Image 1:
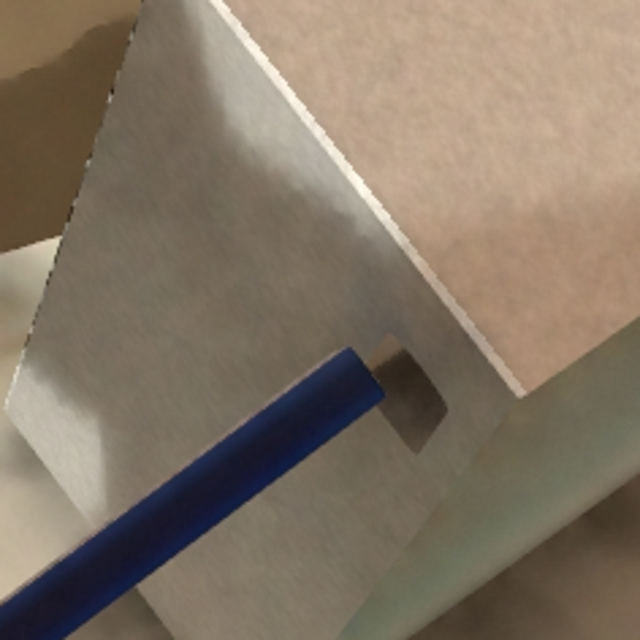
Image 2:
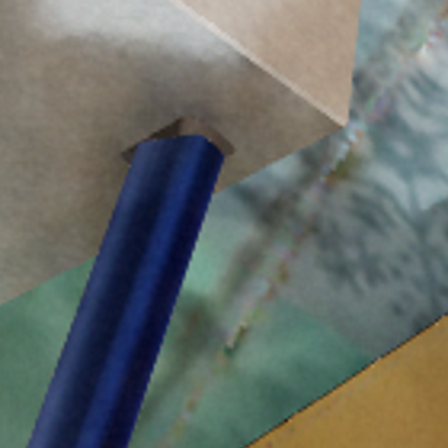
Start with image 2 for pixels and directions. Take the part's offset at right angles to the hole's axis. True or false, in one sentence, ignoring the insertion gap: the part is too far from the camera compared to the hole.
False, it is not too far from the camera.

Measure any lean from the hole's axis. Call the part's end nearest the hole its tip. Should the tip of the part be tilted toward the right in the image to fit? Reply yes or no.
no

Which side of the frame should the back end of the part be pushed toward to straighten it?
Right

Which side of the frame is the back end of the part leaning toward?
Left

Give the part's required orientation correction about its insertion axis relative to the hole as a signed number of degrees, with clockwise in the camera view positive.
-11.0°

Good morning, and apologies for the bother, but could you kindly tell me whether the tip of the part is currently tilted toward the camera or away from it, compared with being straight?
Toward

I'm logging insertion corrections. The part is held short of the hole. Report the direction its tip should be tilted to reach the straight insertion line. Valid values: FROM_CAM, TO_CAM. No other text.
FROM_CAM
